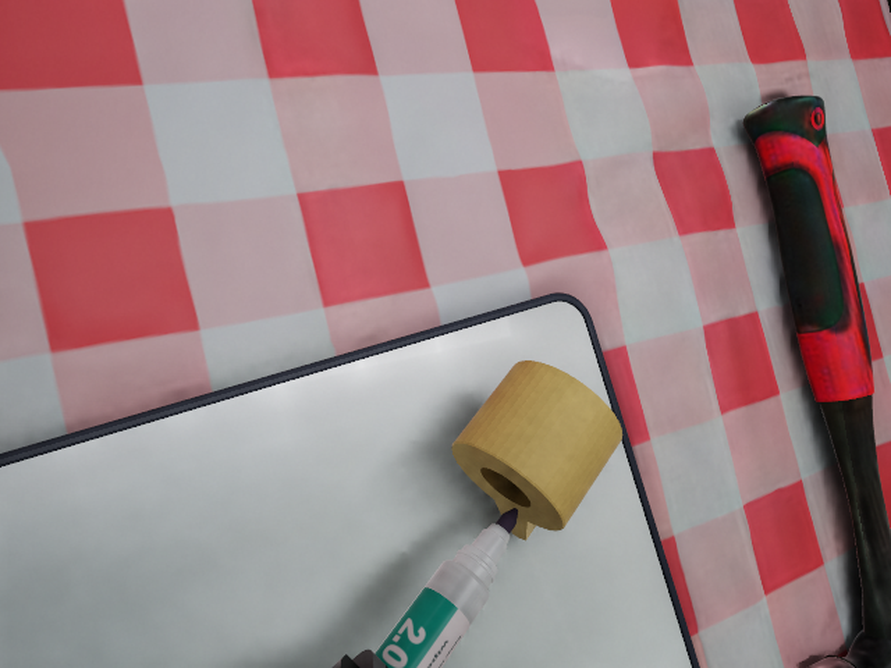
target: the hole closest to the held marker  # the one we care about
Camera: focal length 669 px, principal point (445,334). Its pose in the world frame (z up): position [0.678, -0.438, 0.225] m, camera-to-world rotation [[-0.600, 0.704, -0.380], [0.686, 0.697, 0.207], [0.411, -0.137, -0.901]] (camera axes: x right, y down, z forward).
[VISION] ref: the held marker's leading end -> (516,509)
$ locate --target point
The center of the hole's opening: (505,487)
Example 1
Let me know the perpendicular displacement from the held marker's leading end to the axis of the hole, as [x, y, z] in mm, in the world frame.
[0.0, -7.3, 0.3]

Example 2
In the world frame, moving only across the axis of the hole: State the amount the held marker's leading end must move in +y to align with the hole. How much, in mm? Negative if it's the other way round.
-7.3

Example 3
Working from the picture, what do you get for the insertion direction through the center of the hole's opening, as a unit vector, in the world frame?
[-1.00, 0.00, 0.00]

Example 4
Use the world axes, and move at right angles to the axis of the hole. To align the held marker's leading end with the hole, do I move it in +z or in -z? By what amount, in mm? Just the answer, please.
0.3 mm +z

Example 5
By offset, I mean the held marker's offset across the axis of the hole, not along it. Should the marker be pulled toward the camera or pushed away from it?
pulled

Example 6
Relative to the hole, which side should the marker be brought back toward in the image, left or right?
Left

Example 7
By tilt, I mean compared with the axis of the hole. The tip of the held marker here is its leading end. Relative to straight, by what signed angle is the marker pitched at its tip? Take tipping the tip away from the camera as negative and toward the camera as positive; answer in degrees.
-9°

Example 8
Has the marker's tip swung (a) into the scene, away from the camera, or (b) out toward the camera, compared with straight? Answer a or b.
a

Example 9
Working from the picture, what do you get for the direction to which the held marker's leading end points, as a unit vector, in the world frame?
[-0.99, 0.08, -0.13]
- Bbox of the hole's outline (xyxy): [480, 467, 530, 507]
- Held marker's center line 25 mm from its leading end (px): (469,575)
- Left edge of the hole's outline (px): (480,469)
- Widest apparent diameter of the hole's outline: 62 px
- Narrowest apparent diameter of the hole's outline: 16 px
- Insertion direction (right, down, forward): [0.60, -0.70, 0.38]
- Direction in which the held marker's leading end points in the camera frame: [0.59, -0.62, 0.51]
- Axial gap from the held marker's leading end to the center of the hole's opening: 2.4 mm
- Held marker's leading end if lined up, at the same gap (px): (500,493)
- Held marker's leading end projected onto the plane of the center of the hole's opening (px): (520,503)
